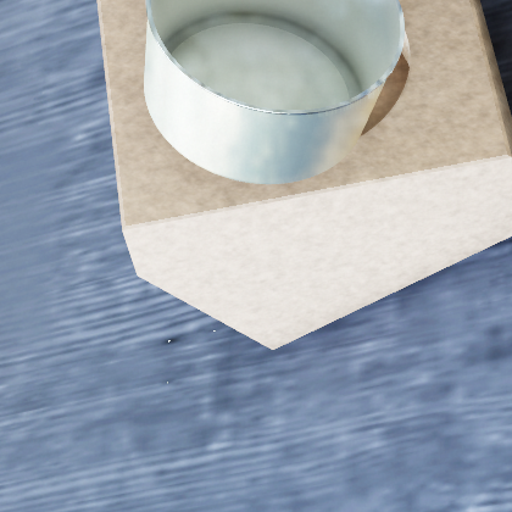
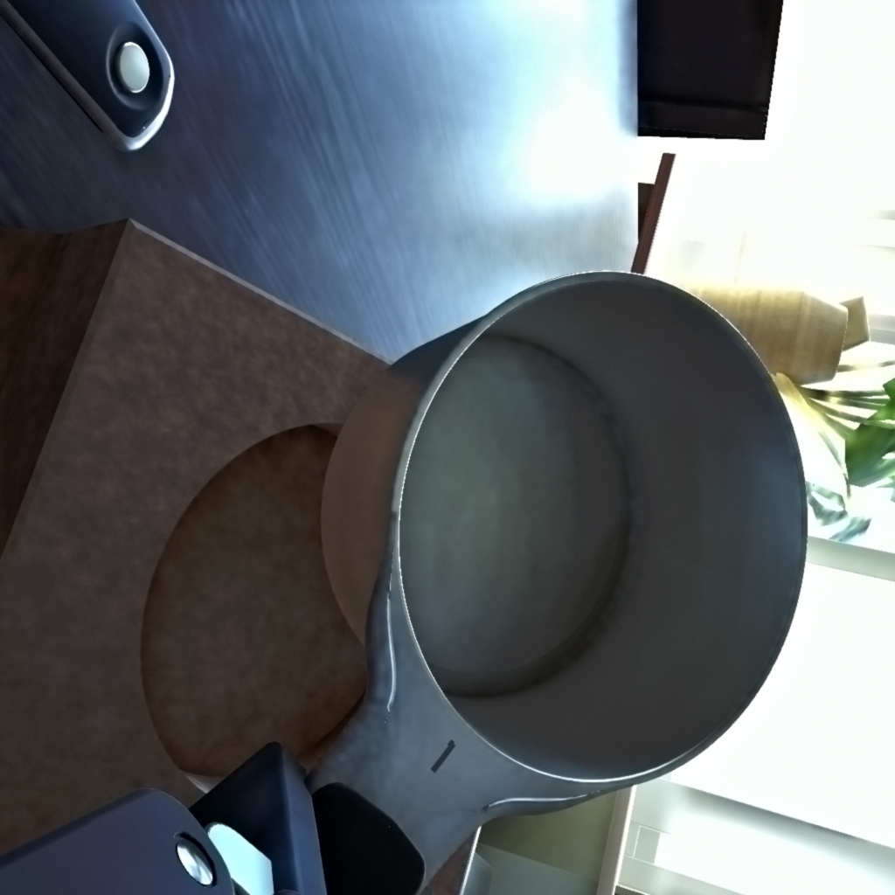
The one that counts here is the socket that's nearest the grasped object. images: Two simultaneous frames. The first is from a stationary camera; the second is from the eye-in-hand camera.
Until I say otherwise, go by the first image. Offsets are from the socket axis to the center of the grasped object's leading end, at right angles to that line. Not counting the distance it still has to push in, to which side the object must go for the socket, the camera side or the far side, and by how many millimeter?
To the far side, 29.9 mm.
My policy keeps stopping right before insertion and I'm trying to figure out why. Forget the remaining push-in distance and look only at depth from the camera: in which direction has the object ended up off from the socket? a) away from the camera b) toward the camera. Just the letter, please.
b
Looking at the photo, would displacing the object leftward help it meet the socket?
No
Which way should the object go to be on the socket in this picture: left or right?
right
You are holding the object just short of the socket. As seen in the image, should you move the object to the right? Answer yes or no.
Yes
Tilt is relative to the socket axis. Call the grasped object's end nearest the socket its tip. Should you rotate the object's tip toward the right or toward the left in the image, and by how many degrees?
Toward the right, 17°
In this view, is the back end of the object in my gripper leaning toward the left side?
No
